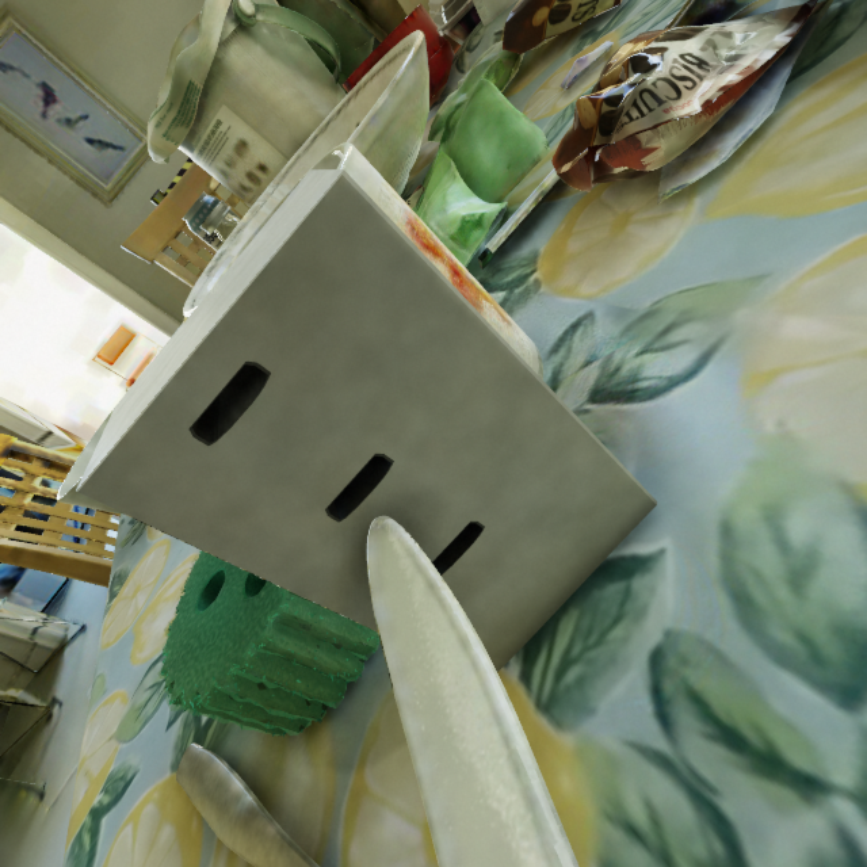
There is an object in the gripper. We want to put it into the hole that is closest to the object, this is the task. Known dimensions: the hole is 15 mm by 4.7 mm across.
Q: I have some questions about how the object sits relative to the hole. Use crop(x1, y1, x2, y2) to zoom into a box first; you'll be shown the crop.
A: crop(200, 470, 500, 770)
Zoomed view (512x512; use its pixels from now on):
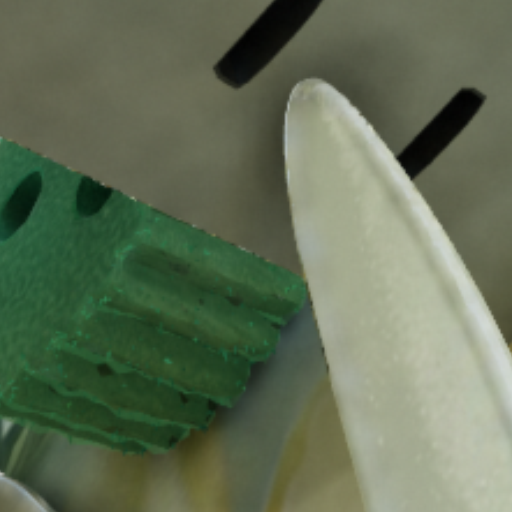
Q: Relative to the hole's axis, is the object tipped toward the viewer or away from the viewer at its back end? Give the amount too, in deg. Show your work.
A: If it were straight, the object would be seen about 37° from end-on
It's seen about 39° from end-on
Its back end leans 39 - 37 = 2° away from the viewer, so its leading end points toward the viewer
Final answer: Away, 2°
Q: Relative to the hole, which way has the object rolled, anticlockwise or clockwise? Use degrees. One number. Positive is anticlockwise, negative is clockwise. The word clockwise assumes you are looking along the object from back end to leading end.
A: -6
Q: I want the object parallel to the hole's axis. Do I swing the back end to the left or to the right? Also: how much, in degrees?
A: Right, 1°
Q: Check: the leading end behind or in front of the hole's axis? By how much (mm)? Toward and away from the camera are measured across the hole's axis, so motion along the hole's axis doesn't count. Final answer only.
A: Behind, 6.6 mm
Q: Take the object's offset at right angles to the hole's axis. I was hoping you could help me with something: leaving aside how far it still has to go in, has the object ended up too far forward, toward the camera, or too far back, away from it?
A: back
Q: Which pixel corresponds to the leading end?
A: (301, 84)
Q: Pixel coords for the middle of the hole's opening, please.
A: (272, 30)
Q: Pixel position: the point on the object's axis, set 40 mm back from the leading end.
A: (422, 392)
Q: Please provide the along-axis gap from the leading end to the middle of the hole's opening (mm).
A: 2.5 mm
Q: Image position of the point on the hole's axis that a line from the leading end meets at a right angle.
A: (277, 42)
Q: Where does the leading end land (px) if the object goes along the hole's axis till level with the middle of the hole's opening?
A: (296, 72)
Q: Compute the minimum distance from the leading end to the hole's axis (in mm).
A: 6.7 mm
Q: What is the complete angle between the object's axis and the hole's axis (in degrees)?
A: 2°
